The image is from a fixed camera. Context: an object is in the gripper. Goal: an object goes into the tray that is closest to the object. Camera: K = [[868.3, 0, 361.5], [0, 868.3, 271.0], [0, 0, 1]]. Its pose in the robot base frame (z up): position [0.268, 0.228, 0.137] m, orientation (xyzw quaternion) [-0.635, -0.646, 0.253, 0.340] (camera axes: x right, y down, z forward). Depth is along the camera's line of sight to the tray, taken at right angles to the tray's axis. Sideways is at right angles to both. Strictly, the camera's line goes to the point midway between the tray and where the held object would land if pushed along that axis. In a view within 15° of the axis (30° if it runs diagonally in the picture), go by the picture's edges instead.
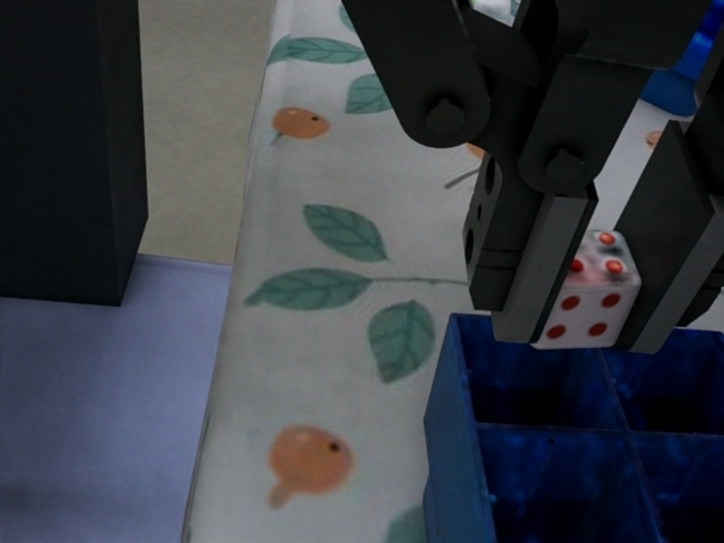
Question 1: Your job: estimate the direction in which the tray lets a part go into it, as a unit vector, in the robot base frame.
[0.00, 0.00, -1.00]
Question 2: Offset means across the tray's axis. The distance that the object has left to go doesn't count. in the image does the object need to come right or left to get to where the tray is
left
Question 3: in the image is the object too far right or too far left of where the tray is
too far right
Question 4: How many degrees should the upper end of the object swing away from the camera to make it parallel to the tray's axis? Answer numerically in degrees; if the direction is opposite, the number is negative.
0
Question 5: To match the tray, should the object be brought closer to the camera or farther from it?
Farther
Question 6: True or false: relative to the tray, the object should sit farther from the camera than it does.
True
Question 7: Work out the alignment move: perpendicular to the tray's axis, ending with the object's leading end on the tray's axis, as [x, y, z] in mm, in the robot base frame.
[-4.5, -0.1, 0.0]
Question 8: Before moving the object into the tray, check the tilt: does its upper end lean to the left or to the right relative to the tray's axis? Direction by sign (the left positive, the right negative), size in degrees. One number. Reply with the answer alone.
0
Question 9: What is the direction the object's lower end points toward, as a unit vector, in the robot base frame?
[-0.01, -0.01, -1.00]
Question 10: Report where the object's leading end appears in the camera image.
(564, 322)
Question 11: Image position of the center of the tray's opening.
(535, 370)
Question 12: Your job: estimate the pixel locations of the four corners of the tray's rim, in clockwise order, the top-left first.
(457, 316), (587, 325), (623, 429), (475, 422)
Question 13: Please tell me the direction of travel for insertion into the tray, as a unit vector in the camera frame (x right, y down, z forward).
[-0.12, 0.76, 0.64]
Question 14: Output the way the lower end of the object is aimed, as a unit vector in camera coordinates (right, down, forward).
[-0.13, 0.75, 0.65]
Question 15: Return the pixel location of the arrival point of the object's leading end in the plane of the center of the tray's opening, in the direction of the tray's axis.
(540, 386)
